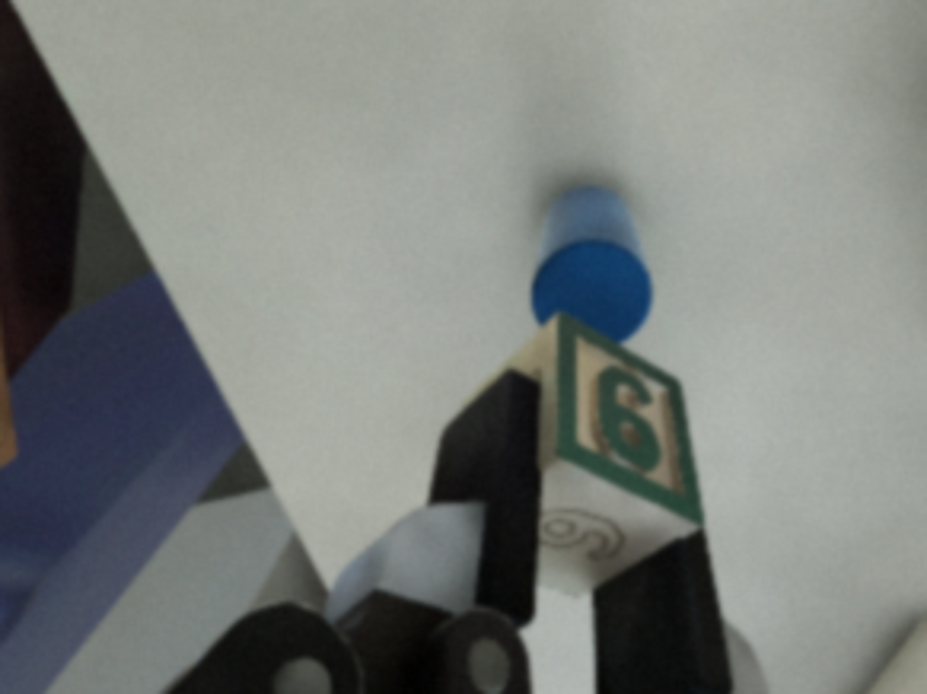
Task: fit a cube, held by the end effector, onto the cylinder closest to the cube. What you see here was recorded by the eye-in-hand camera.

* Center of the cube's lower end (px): (570, 389)
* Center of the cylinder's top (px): (591, 298)
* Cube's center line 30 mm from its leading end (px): (571, 536)
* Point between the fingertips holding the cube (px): (571, 444)
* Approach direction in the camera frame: [0.00, -0.30, 0.95]
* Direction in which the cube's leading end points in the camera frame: [-0.01, -0.61, 0.79]
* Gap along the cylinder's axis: 34.0 mm
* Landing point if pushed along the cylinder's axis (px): (572, 319)

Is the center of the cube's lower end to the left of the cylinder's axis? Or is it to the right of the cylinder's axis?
Left

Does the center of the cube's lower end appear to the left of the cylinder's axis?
Yes

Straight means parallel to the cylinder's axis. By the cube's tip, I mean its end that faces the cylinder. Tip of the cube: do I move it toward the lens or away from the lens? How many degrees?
Away from the lens, 19.9°

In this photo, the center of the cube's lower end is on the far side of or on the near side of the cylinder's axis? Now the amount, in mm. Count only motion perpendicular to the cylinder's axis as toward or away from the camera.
Far side, 5.3 mm

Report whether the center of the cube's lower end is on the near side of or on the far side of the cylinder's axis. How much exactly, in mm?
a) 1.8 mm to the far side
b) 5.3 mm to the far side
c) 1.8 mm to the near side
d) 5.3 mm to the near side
b

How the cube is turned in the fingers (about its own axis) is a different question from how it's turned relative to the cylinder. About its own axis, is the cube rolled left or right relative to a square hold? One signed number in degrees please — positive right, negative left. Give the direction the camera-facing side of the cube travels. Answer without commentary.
+0.7
